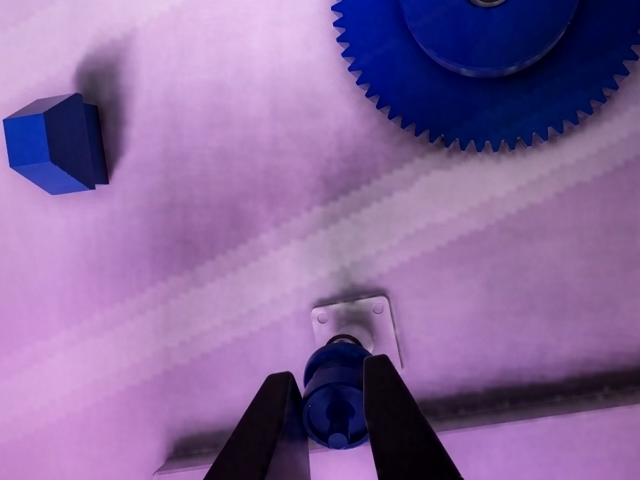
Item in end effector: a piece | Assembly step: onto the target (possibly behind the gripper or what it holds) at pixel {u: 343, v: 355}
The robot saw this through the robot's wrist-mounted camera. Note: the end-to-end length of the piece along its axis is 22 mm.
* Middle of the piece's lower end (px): (342, 374)
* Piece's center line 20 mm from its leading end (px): (338, 433)
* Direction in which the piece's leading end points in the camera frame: [0.06, -0.34, 0.94]
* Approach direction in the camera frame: [0.20, -0.07, 0.98]
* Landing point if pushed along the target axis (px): (350, 365)
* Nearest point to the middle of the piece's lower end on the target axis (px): (336, 364)
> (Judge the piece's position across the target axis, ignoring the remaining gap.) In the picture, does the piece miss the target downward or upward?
It misses downward in the picture.
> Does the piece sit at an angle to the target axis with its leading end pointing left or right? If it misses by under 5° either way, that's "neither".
Left
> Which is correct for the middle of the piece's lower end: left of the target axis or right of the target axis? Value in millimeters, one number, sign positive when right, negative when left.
+1
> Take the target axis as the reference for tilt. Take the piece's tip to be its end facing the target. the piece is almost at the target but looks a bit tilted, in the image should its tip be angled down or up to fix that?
its tip should be angled down.
